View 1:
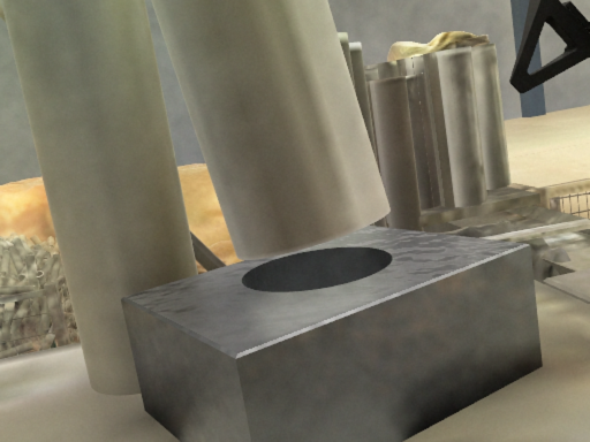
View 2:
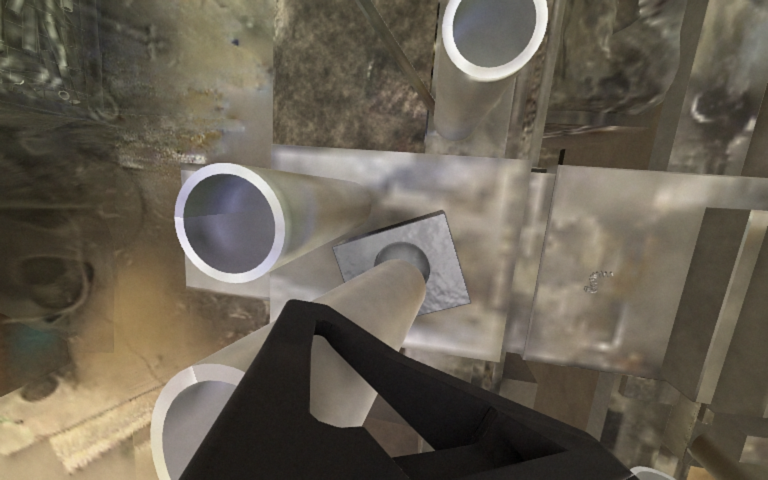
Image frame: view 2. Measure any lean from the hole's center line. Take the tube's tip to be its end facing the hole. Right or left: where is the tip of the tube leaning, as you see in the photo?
right
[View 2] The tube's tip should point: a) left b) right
a
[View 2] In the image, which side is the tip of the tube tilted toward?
Right
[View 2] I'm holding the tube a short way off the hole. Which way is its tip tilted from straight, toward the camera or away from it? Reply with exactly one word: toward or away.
away
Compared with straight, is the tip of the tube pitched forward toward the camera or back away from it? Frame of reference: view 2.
The tip is pitched back away from the camera.
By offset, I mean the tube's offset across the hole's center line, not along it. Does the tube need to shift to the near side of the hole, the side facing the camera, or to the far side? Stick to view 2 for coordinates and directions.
near
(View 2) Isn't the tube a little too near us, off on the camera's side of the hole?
No
